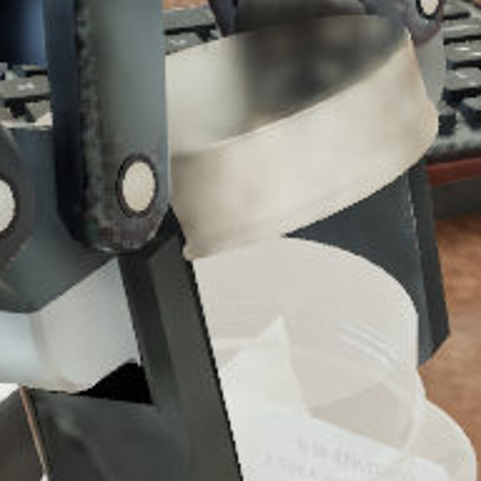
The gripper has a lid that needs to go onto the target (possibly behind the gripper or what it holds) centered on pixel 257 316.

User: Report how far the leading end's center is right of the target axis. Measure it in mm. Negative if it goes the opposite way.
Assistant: -2.1
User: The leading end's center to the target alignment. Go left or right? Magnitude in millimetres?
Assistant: Right, 2.1 mm
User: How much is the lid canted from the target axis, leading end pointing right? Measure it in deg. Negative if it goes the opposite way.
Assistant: 17
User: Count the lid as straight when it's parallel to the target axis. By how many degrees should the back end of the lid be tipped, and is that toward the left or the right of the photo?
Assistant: 17°, toward the right.
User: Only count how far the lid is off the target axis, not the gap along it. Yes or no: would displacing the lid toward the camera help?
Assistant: Yes
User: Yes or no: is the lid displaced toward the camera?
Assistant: No
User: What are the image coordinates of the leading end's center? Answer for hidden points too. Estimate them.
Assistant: x=237, y=180
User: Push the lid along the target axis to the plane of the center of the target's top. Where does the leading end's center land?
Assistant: x=238, y=297
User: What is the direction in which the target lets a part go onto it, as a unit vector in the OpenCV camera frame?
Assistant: [-0.02, 0.79, 0.61]
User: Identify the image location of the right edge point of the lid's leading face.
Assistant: x=440, y=120
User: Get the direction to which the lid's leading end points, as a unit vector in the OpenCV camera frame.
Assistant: [0.28, 0.85, 0.45]
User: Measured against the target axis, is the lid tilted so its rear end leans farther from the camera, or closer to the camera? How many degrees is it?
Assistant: Farther, 10°
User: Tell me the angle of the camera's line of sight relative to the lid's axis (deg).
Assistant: 74°
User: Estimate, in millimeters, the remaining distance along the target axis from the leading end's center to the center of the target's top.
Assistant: 14.8 mm
